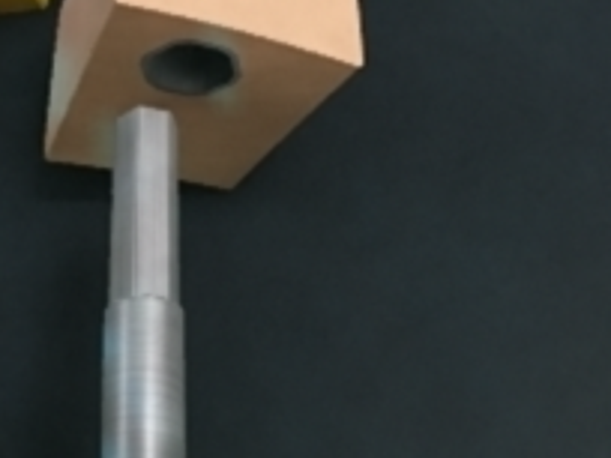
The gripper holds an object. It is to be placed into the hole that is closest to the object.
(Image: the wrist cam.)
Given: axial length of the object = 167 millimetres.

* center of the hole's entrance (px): x=190, y=69
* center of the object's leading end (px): x=146, y=122
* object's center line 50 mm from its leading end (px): x=143, y=385
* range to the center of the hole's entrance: 14.7 cm
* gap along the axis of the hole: 11.9 mm
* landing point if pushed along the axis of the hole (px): x=149, y=69
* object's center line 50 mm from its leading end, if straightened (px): x=135, y=395
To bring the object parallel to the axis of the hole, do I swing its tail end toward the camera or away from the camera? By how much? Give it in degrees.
away, 6 deg
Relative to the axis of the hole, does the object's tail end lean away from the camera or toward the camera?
toward
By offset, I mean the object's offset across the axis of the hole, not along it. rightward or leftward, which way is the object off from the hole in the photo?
leftward
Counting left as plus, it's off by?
7.3 mm
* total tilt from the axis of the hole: 6 deg
